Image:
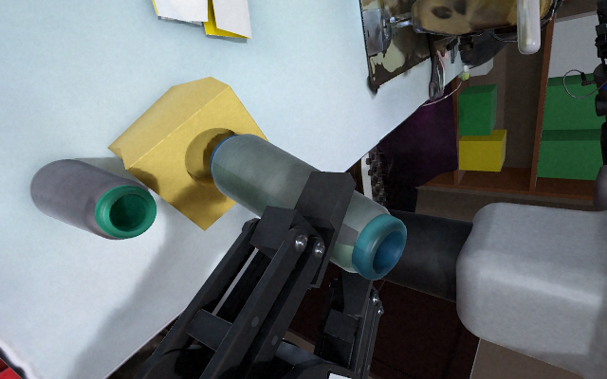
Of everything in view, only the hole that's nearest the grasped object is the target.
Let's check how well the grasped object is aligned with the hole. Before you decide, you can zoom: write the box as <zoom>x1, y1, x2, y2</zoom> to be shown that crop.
<zoom>160, 49, 490, 379</zoom>
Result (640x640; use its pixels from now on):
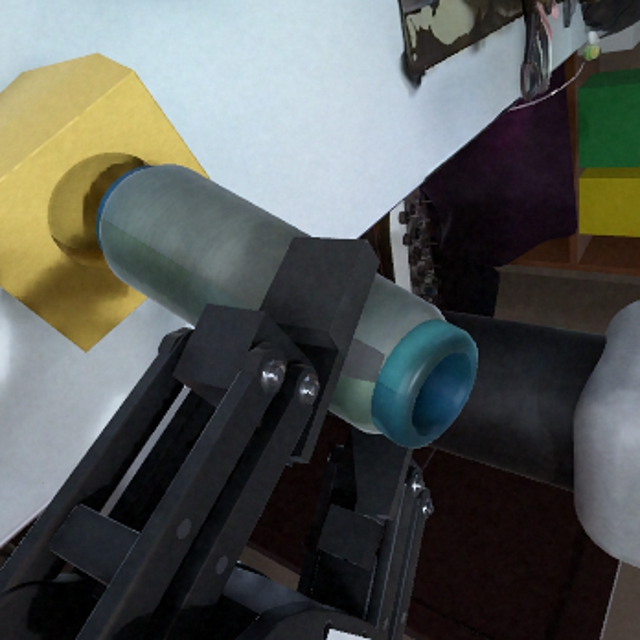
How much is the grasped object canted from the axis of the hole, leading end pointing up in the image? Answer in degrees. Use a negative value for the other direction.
-3.7
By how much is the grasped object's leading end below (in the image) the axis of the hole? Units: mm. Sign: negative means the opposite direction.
-6
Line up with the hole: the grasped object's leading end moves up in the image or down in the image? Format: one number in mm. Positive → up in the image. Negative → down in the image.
-6
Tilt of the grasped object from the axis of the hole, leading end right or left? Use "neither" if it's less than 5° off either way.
Left
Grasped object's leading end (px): [150, 221]
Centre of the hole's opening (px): [111, 212]
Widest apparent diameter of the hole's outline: 124 px
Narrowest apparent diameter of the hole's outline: 112 px
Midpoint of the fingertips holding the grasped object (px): [377, 305]
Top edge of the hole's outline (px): [101, 153]
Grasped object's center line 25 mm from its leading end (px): [192, 246]
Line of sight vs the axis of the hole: 27.5°
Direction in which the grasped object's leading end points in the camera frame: [-0.62, -0.34, 0.70]
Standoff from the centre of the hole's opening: 25 mm
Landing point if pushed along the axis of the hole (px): [122, 194]
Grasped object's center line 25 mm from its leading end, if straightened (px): [184, 254]
